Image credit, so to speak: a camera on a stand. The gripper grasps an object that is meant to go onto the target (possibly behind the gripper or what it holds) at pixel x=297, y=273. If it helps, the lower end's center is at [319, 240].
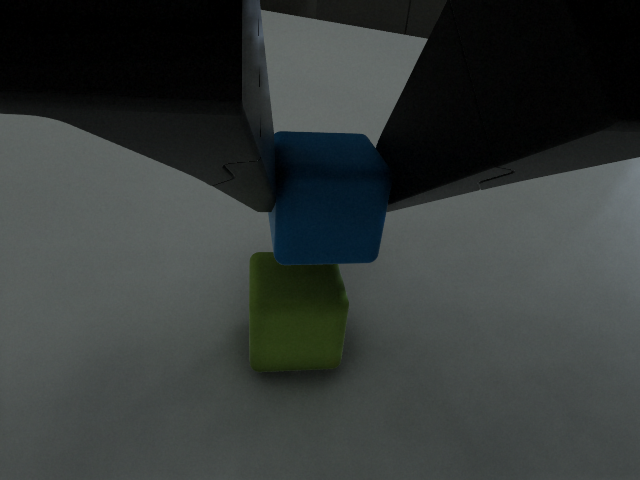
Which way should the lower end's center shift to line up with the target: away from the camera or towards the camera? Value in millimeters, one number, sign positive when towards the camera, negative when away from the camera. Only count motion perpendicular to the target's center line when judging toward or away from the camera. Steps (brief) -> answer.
Lower end at [319, 240], target at [297, 273]
Gap along the axis ≈ 11.2 mm
Pushed straight on, it lands at [316, 273]
Its miss has a component of 1.0 px away from the camera
Scale that way ≈ 2.09 px/mm
Offset = 1.0 / 2.09 = 0.5 mm
So: 0.5
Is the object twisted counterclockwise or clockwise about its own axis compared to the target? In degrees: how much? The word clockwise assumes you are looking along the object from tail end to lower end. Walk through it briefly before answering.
Across its lower end, its midline runs from [271, 241] to [365, 239]
Matched to the target, that would run from [271, 240] to [365, 240]
So it's rolled about 2° counterclockwise
So: 2° counterclockwise
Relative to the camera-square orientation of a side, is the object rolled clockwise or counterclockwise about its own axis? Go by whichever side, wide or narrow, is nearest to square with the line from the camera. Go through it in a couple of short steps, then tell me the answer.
Across its lower end, its midline runs from [271, 241] to [365, 239]
Square to the camera, that would run from [272, 235] to [366, 245]
So it's rolled about 12° counterclockwise
So: Counterclockwise
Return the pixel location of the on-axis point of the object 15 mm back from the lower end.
[324, 190]
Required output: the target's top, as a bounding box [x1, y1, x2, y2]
[251, 249, 349, 303]
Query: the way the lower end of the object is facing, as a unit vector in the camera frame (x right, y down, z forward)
[-0.09, 0.84, 0.53]
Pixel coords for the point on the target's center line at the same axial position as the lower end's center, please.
[299, 239]
